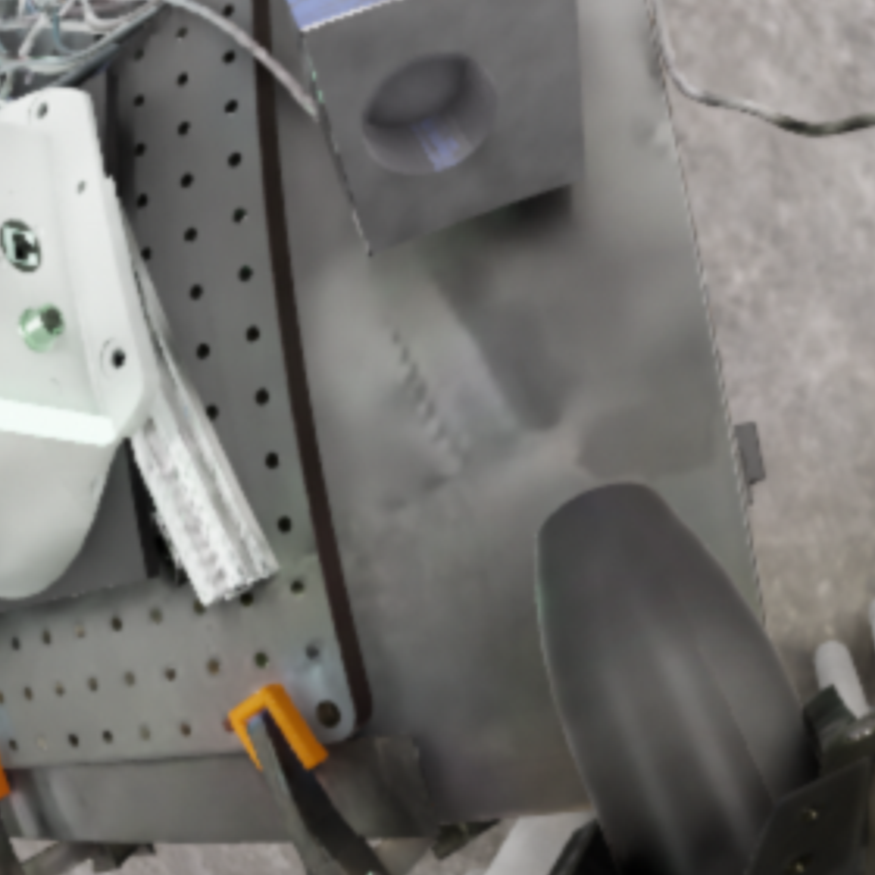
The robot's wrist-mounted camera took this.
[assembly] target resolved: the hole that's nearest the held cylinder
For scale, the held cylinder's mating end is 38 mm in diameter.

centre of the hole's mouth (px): (430, 115)
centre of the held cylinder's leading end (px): (596, 517)
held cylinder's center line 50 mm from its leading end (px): (702, 765)
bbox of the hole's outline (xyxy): [361, 52, 498, 174]
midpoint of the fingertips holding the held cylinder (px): (730, 808)
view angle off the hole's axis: 35°
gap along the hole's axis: 145.8 mm
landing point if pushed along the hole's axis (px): (382, 120)
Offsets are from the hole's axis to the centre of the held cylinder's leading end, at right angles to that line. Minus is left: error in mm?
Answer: -12.8 mm
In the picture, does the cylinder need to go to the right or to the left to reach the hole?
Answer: It needs to go to the right.
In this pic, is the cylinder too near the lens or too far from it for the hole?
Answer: Too near
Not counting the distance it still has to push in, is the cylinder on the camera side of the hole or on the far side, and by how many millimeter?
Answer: On the camera side, 7.0 mm.
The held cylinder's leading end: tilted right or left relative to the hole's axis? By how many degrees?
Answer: right, 5°
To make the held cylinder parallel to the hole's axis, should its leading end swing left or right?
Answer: left
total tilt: 5°
